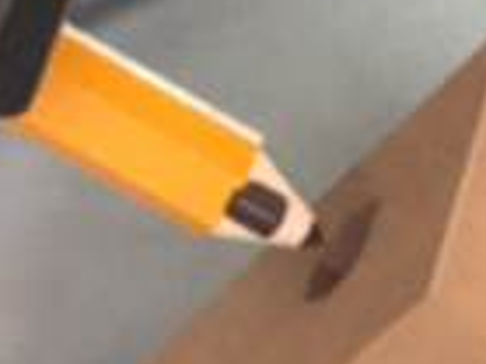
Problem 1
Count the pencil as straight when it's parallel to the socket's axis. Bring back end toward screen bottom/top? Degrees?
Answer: Toward screen top, 4°
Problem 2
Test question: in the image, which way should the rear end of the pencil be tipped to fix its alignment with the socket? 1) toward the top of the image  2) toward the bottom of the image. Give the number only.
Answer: 1
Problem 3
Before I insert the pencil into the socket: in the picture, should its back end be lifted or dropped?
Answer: Lifted
